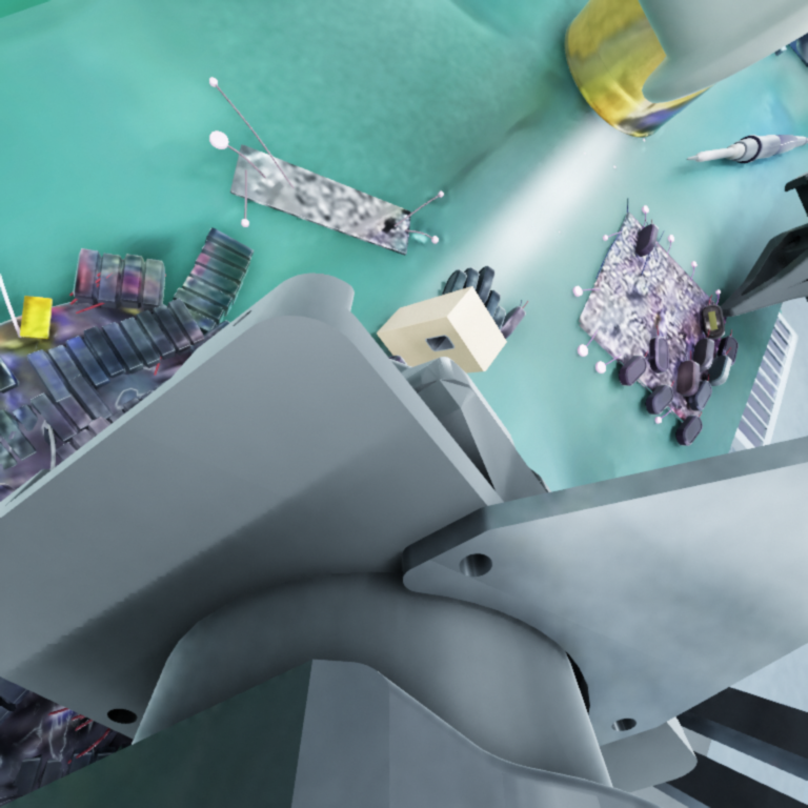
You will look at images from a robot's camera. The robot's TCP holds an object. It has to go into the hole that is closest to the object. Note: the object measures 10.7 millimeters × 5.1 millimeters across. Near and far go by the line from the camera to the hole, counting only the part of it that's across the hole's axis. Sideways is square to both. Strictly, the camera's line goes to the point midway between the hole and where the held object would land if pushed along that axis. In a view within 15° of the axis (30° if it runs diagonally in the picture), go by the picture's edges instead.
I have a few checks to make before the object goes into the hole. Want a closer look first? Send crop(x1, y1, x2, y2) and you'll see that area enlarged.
crop(390, 260, 510, 380)
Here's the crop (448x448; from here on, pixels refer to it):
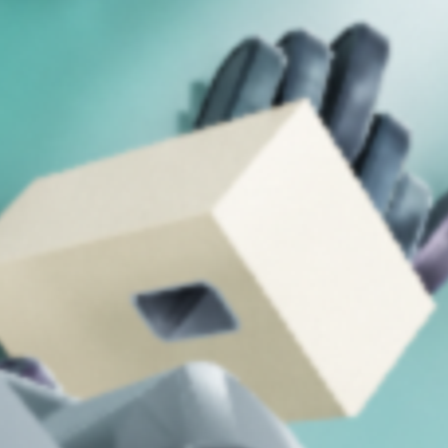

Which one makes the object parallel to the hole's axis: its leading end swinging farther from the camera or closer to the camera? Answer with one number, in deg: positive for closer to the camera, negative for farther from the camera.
-1

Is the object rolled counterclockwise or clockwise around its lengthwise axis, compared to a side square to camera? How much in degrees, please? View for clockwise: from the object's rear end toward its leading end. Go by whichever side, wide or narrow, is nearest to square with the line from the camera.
22 deg clockwise

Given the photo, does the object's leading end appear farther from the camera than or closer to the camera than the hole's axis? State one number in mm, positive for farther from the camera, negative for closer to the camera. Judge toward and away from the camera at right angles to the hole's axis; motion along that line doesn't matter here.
-3

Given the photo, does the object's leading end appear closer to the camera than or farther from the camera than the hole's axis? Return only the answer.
Closer

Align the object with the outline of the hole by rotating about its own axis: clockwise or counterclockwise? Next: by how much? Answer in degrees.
1 deg clockwise
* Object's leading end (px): (33,371)
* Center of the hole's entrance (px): (184,312)
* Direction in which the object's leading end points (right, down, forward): [0.56, -0.72, 0.42]
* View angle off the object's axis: 61 deg
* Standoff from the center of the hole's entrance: 18 mm
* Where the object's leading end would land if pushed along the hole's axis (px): (139,248)
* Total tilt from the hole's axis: 1 deg
